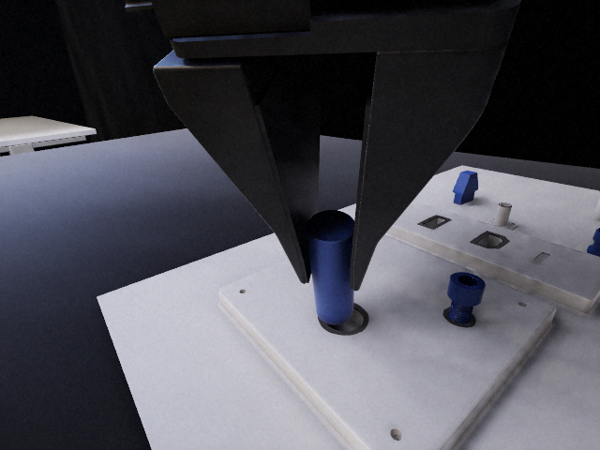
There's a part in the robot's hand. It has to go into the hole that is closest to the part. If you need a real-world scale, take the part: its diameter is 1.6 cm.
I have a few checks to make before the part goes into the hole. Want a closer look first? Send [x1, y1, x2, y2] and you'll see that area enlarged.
[260, 120, 500, 360]
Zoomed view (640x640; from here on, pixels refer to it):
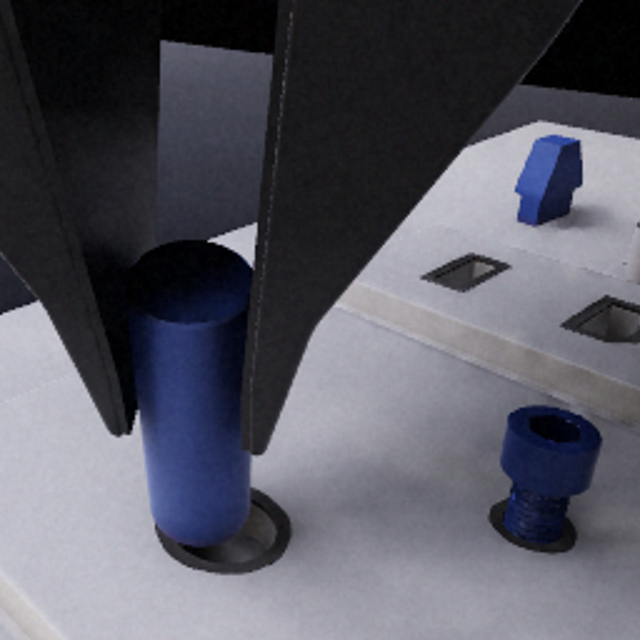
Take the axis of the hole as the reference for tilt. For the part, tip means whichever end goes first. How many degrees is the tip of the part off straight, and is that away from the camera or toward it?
18.2°, away from the camera
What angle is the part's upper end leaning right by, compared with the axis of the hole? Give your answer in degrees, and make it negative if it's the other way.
-1.7
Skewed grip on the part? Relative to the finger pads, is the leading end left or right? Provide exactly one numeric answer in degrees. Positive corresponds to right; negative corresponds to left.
-0.1
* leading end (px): x=199, y=503
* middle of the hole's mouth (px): x=222, y=525
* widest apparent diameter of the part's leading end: 101 px
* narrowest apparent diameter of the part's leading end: 87 px
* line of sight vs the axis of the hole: 49.4°
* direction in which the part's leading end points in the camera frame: [0.10, 0.73, 0.68]
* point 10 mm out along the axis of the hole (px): x=224, y=475
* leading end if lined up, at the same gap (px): x=223, y=504
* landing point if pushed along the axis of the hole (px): x=199, y=523
